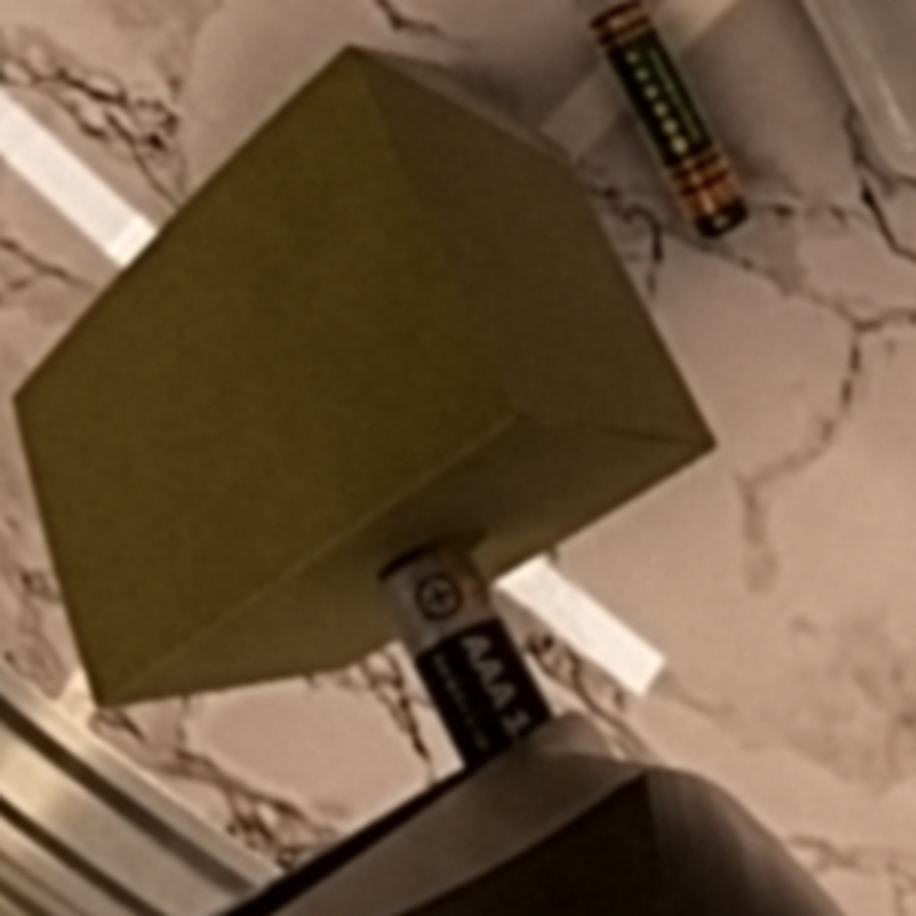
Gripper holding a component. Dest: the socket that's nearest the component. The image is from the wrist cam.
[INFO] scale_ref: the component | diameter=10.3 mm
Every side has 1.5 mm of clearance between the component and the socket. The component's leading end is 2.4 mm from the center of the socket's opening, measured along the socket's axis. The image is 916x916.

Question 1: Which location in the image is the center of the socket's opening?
(433, 556)
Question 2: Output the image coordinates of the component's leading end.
(418, 563)
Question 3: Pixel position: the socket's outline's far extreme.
(438, 569)
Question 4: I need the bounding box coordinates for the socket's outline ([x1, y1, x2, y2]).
[377, 528, 488, 582]
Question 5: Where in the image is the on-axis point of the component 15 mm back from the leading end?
(486, 695)
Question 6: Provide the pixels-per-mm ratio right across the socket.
9.1
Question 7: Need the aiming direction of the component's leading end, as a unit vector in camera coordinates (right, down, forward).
[-0.48, -0.82, 0.32]
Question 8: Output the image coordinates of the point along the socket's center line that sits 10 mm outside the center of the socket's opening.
(468, 639)
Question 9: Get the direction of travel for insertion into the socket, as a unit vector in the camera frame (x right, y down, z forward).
[-0.42, -0.86, 0.28]
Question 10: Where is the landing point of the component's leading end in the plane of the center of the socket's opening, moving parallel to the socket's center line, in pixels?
(409, 541)
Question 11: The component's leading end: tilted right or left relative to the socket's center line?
left
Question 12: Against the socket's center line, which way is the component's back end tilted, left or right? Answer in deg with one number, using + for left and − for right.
-3.6
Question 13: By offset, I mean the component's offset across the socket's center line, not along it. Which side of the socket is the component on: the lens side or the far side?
the lens side
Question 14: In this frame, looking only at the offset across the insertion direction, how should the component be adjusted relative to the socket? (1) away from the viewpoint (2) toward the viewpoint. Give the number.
1
